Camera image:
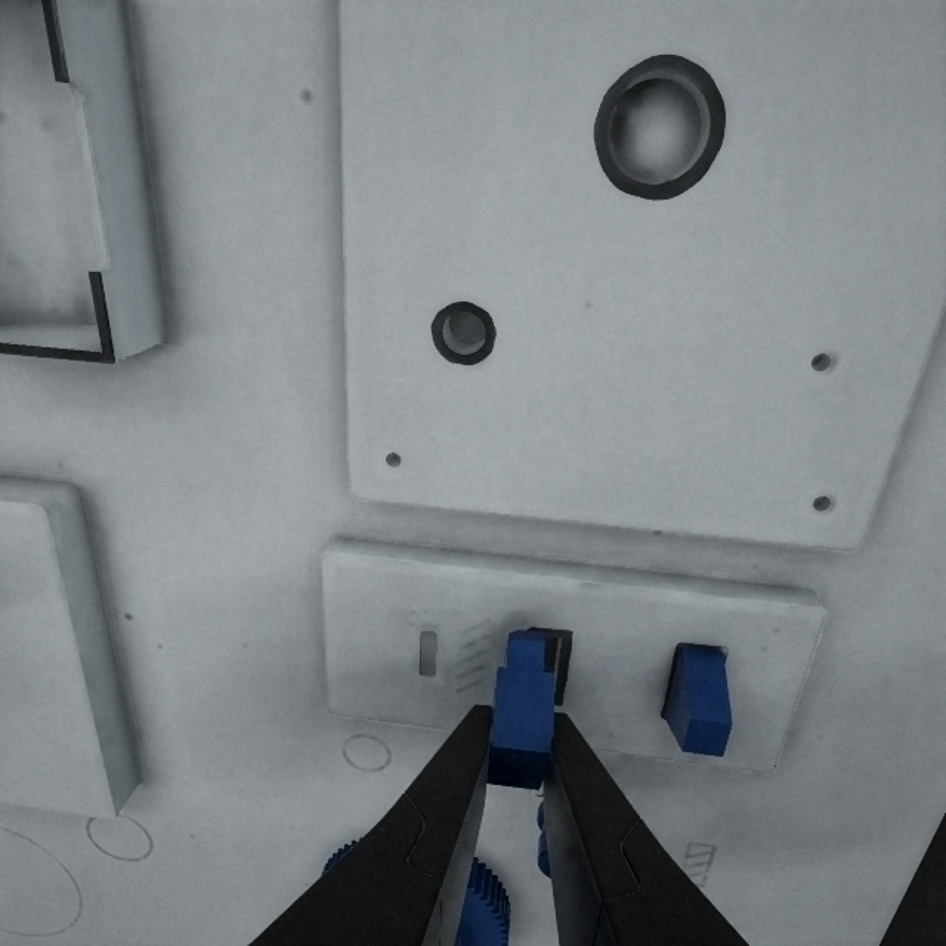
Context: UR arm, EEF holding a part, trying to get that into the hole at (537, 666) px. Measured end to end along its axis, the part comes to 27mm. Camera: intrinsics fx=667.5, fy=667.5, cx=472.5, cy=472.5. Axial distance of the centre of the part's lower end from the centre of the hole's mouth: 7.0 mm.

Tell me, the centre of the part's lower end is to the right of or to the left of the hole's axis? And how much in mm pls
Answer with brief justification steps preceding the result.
Leading end at (523, 649), hole at (537, 666)
Gap along the axis ≈ 7.0 mm
Pushed straight in, it lands at (524, 630)
Its miss has a component of 15.3 px to the left
Scale that way ≈ 4.15 px/mm
Offset = 15.3 / 4.15 = 3.7 mm
=> Left, 3.7 mm

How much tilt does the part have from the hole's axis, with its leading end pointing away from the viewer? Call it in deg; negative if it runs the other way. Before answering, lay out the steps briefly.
Leading end at (523, 649)
20 mm back along its center line: (518, 735)
If it were straight, that would be at (518, 712)
The difference has a component of 28.5 px away from the viewer
At about 3.69 px/mm, that's 28.5 / 3.69 = 7.7 mm
Its tail end leans asin(7.7 / 20) = 23° that way, so its leading end points toward the viewer
=> -23

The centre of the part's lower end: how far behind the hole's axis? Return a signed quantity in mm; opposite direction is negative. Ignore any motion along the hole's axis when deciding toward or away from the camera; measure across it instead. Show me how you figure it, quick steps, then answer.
Leading end at (523, 649), hole at (537, 666)
Gap along the axis ≈ 7.0 mm
Pushed straight in, it lands at (524, 630)
Its miss has a component of 34.8 px toward the viewer
Scale that way ≈ 3.33 px/mm
Offset = 34.8 / 3.33 = 10.5 mm
=> -10.5

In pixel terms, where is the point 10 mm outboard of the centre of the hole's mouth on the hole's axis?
(536, 695)

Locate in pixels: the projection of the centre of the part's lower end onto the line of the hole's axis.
(537, 686)
